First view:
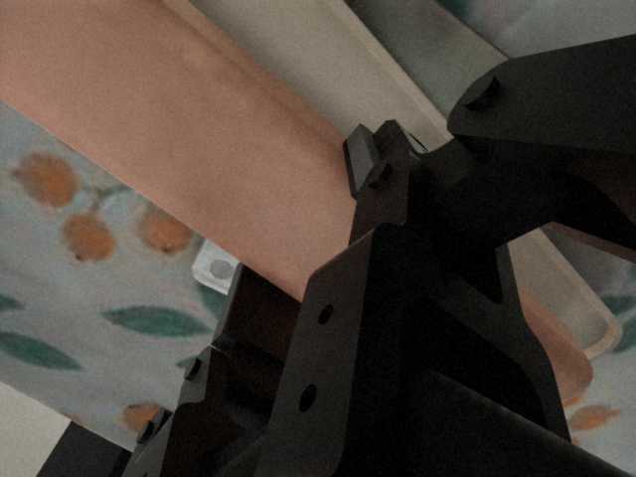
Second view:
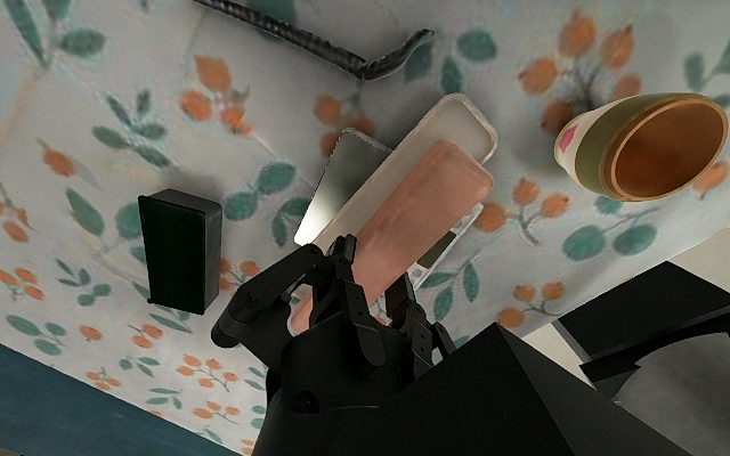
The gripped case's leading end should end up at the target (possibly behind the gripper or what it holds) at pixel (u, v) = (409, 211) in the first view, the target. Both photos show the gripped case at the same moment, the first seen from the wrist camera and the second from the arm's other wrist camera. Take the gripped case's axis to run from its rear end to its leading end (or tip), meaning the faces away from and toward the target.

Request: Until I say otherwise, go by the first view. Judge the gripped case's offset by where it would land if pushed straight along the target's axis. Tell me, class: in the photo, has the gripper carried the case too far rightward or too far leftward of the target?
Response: It has carried it too far leftward.
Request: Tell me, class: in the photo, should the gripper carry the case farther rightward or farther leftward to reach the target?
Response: It should carry it farther rightward.
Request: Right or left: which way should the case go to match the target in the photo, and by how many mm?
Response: Right, 25 mm
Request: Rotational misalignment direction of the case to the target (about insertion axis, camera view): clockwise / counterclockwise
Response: counterclockwise
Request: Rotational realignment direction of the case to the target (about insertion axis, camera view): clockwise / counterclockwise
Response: clockwise
